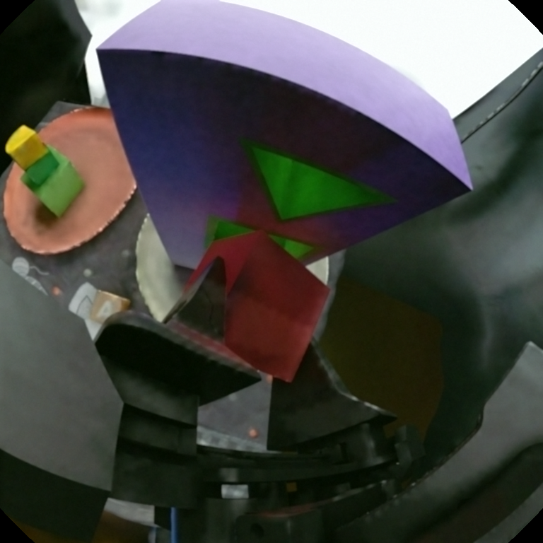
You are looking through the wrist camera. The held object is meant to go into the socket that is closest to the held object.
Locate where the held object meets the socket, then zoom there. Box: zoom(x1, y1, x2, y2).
zoom(140, 100, 430, 390)
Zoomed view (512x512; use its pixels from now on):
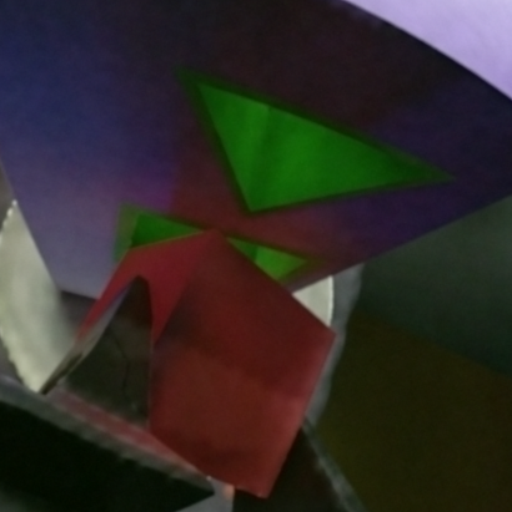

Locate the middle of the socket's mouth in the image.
(204, 261)

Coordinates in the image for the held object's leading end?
(226, 288)

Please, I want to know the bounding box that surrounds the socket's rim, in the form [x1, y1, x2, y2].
[125, 213, 308, 293]

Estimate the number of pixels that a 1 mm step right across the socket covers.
3.0

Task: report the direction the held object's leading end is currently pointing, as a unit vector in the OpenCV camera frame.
[0.42, -0.85, 0.30]

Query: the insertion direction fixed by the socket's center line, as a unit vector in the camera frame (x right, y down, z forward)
[0.18, -0.96, 0.22]

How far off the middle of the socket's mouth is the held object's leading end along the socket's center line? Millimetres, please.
11 mm

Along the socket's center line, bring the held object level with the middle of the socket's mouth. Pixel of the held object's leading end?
(232, 253)

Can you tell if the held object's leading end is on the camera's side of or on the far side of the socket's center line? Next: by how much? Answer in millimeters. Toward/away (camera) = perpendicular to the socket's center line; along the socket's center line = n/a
13 mm to the camera's side

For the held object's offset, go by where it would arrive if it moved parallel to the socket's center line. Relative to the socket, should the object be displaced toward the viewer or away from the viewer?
Away from the viewer

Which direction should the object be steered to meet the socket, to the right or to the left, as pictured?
It should be steered to the left.

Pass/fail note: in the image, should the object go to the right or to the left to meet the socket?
To the left

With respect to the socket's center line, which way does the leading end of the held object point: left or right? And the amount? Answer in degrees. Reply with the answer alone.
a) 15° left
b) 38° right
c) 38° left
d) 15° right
d

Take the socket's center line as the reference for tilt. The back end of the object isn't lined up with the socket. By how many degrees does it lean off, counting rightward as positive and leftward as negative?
-15°

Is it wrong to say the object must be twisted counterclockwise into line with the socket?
No

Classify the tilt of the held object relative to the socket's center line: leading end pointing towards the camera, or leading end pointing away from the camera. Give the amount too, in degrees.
4° away

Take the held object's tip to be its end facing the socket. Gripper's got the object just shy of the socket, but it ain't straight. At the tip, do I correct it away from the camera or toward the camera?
Toward
